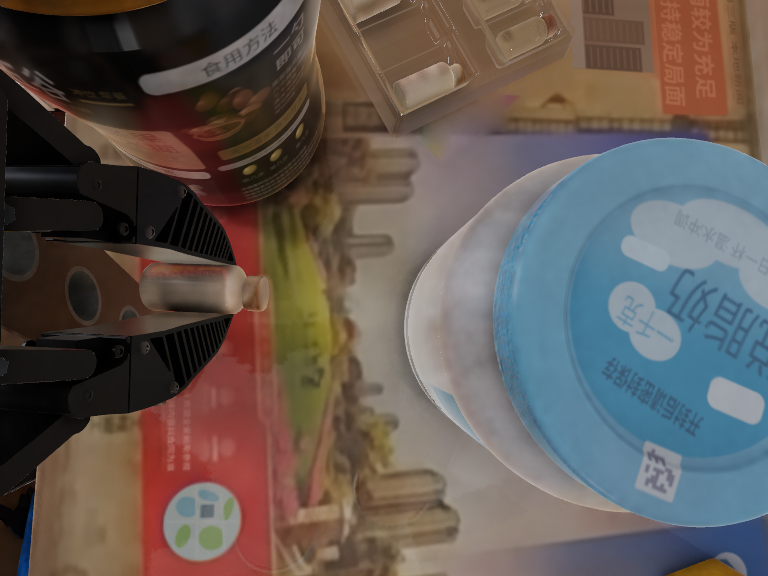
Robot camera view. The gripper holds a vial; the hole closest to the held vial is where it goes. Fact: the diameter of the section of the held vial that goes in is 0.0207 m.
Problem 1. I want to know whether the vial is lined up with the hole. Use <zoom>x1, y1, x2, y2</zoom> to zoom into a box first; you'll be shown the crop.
<zoom>0, 110, 320, 430</zoom>
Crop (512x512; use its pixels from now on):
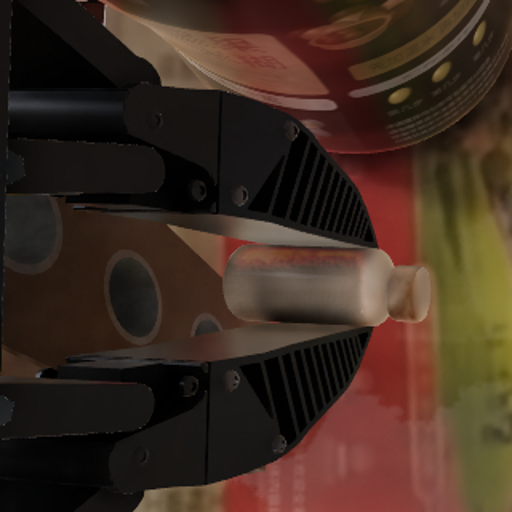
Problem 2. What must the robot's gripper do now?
Tilt the vial's tail end 10 deg up in the image and 12 deg away from the camera, pivoting on its leading end. Shift the vial 4 mm away from the camera. Then slide it straight in.
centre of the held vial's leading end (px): [244, 282]
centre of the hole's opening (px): [135, 297]
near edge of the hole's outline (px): [110, 300]
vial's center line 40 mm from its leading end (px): [389, 288]
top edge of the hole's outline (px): [127, 256]
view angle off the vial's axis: 57 deg
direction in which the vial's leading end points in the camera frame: [-1.00, -0.04, 0.07]
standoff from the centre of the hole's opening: 29 mm
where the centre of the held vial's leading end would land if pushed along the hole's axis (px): [126, 298]
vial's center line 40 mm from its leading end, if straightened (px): [396, 260]
